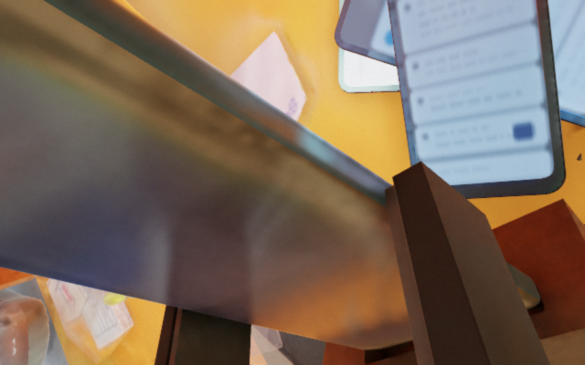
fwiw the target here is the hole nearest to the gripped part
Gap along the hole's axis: 5.2 mm
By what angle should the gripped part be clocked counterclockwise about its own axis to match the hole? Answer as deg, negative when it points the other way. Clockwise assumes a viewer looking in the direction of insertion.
1
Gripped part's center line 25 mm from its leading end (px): (411, 308)
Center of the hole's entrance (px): (441, 326)
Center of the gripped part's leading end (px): (445, 320)
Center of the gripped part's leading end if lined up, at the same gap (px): (433, 319)
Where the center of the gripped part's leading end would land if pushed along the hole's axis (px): (453, 327)
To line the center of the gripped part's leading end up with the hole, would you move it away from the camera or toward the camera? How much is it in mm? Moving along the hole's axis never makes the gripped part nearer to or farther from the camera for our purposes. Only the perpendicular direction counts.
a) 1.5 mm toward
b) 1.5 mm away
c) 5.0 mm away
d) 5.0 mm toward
c
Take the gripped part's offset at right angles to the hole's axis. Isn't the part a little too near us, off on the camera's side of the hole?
Yes
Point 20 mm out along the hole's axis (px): (411, 299)
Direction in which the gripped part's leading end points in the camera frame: [0.71, 0.38, 0.59]
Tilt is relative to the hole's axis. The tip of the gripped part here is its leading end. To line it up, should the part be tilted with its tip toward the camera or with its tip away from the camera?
Tilt it 18° with its tip toward the camera.
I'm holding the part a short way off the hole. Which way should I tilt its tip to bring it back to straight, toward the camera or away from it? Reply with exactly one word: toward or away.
toward
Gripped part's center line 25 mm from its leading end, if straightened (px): (407, 285)
